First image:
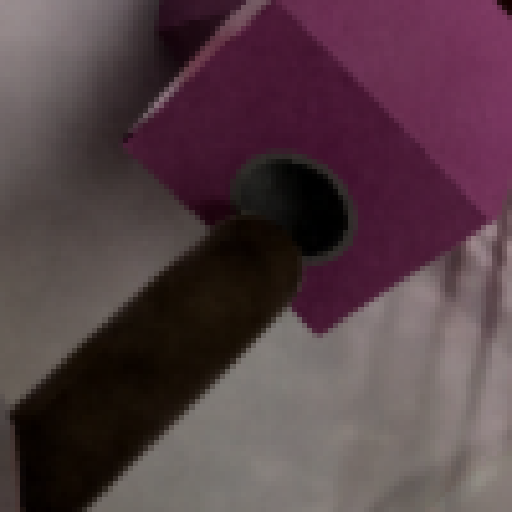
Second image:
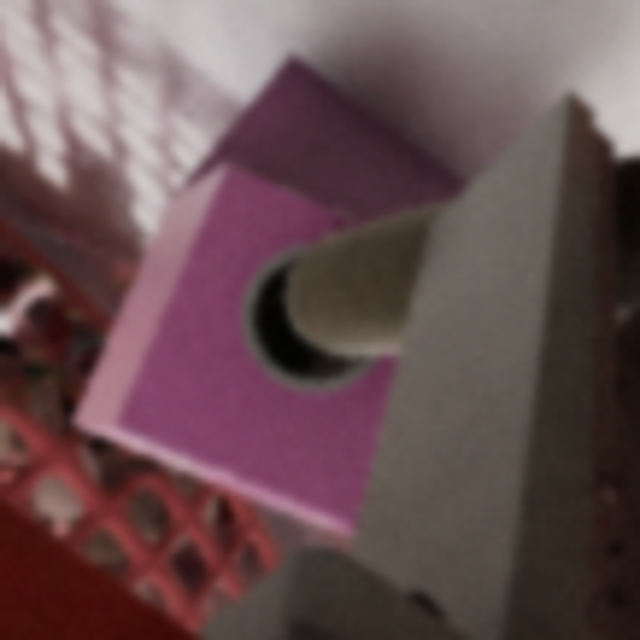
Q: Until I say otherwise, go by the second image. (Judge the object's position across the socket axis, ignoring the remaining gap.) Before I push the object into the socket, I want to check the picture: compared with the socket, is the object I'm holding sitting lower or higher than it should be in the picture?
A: higher
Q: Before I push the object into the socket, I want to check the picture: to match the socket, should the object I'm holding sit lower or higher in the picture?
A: lower
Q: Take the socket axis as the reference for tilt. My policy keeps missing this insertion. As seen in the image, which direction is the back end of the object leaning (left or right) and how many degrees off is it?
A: Right, 10 degrees
